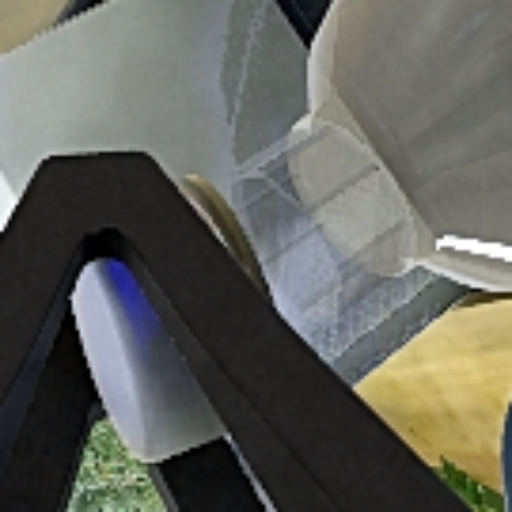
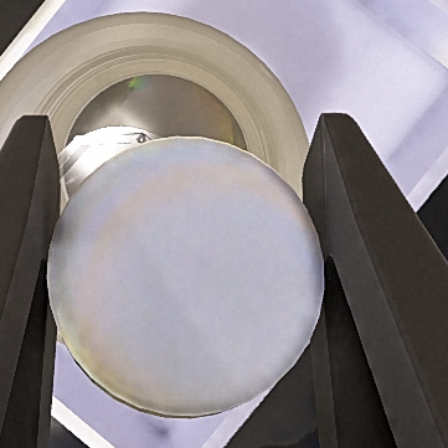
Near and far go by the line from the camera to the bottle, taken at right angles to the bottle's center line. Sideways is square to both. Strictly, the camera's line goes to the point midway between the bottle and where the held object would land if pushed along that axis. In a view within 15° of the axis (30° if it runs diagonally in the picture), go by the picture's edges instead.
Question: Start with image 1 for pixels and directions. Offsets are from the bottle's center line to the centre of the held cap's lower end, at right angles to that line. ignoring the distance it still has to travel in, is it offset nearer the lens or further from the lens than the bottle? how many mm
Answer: nearer the lens, 12 mm
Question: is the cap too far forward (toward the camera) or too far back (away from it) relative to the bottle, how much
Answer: too far forward, 12 mm
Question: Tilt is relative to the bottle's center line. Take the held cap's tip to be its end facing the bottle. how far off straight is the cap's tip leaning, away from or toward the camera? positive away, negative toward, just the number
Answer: -5°
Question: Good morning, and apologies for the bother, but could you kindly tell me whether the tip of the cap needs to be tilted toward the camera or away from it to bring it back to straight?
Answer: Away
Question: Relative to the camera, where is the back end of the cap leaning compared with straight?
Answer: Away from the camera
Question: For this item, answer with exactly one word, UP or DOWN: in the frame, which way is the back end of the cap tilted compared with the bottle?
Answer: UP
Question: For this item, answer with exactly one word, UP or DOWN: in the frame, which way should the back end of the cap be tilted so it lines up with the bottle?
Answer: DOWN
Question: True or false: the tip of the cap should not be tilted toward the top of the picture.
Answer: False
